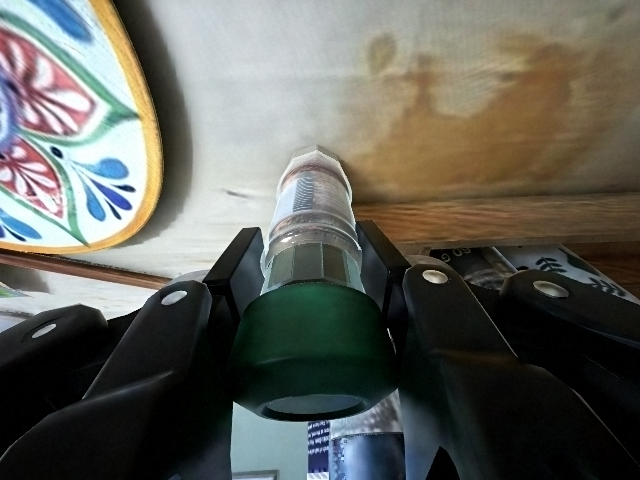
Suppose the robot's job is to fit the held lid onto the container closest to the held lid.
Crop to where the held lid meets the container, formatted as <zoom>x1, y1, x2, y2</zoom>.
<zoom>170, 200, 450, 480</zoom>
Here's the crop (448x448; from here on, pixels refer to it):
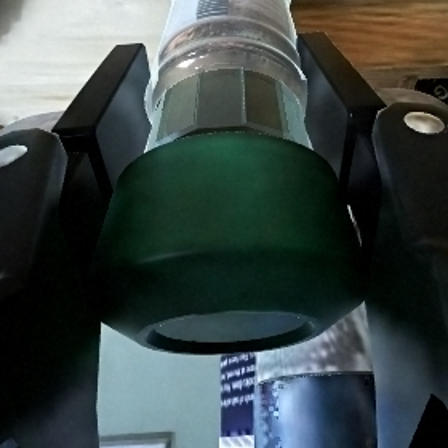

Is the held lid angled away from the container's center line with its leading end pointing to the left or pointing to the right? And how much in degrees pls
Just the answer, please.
1 degree left

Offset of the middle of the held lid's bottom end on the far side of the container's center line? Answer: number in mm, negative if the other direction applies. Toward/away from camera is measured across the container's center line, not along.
-3.7

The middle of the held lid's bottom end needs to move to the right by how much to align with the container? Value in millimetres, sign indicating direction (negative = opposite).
0.1
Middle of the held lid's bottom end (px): (228, 199)
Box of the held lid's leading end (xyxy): [114, 130, 337, 244]
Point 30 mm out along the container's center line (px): (228, 372)
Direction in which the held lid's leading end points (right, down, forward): [-0.05, -0.64, 0.76]

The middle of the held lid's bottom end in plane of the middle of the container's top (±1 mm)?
No
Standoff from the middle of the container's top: 7.3 mm
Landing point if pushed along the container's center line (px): (228, 164)
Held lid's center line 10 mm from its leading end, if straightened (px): (228, 259)
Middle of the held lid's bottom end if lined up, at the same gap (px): (228, 209)
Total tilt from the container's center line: 1 degree
